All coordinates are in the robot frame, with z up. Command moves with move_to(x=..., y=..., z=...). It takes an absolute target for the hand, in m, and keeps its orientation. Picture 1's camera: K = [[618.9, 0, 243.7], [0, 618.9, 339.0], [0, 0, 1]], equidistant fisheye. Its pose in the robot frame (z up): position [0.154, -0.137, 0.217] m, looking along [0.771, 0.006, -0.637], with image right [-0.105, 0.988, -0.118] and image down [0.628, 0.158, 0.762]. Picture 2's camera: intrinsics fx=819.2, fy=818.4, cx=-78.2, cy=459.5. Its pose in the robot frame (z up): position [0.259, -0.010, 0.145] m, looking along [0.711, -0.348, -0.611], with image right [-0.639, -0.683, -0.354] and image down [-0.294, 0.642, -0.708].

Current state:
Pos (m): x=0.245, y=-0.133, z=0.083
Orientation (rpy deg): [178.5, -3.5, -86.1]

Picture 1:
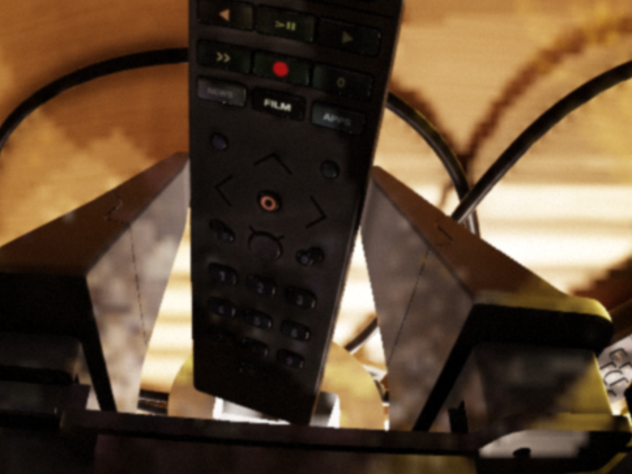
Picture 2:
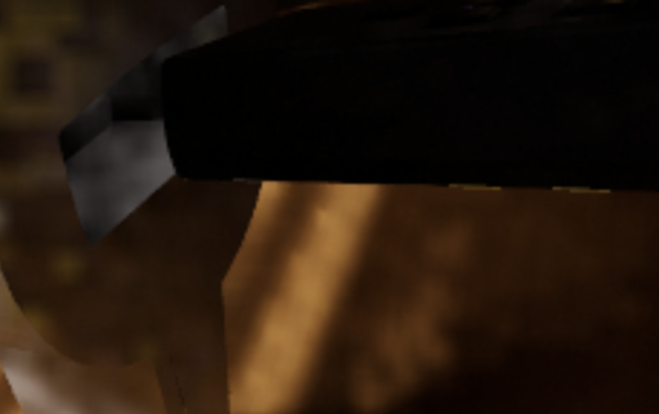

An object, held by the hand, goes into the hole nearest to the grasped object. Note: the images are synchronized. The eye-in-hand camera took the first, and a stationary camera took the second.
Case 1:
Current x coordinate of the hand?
0.245
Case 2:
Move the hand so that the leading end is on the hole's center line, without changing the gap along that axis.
move_to(x=0.245, y=-0.124, z=0.082)
